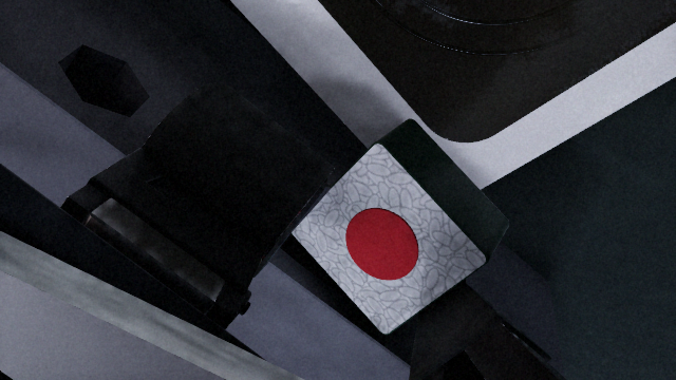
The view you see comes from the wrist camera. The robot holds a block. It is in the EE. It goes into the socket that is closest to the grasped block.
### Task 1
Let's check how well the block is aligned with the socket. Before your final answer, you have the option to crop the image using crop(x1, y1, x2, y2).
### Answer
crop(260, 20, 620, 380)
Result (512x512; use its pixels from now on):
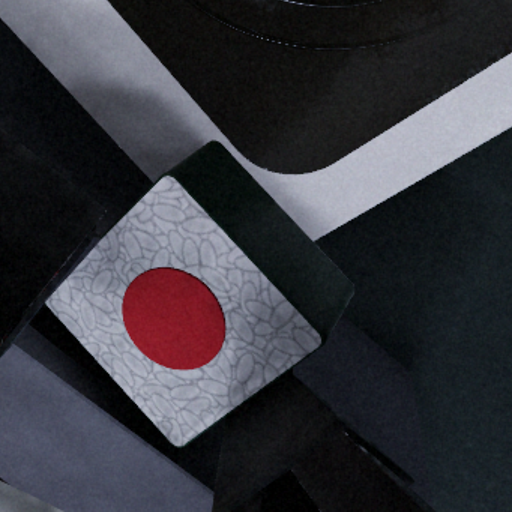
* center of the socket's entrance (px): [108, 337]
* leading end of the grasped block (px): [132, 349]
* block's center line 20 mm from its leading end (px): [202, 289]
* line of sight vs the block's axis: 52°
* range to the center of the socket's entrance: 17.3 cm
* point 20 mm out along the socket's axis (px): [178, 279]
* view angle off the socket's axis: 55°
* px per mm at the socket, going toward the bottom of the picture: 5.2
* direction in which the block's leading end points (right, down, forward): [-0.59, 0.59, 0.56]
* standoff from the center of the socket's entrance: 4.7 mm
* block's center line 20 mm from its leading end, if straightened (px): [207, 290]
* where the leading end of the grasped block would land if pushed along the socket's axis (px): [116, 362]
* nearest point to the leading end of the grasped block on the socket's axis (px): [123, 324]
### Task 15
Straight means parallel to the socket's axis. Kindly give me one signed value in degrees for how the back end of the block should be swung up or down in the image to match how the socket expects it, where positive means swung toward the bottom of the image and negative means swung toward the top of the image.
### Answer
+2°
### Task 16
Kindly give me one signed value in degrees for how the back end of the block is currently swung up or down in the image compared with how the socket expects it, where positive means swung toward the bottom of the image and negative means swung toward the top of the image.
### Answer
-2°
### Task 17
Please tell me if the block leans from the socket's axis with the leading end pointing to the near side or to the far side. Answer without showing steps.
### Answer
far side
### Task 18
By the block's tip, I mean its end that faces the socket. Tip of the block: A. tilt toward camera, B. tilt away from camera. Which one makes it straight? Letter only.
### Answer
A
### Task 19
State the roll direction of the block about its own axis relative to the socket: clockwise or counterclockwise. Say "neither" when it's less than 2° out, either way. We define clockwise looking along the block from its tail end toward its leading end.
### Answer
clockwise
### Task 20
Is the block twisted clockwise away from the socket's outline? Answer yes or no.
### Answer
Yes
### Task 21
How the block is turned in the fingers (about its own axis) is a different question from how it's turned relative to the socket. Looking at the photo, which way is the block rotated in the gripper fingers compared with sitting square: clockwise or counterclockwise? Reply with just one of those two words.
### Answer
clockwise
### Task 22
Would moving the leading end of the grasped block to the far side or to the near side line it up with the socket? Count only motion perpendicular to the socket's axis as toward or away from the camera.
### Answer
far side
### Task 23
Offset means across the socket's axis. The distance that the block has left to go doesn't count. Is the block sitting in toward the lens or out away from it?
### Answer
in
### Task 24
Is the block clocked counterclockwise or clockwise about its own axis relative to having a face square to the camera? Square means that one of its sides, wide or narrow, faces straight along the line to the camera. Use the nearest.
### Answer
counterclockwise
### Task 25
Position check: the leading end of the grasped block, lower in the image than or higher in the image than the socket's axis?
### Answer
lower
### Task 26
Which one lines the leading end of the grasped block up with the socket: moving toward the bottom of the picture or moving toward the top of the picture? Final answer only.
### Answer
up
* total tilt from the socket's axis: 4°
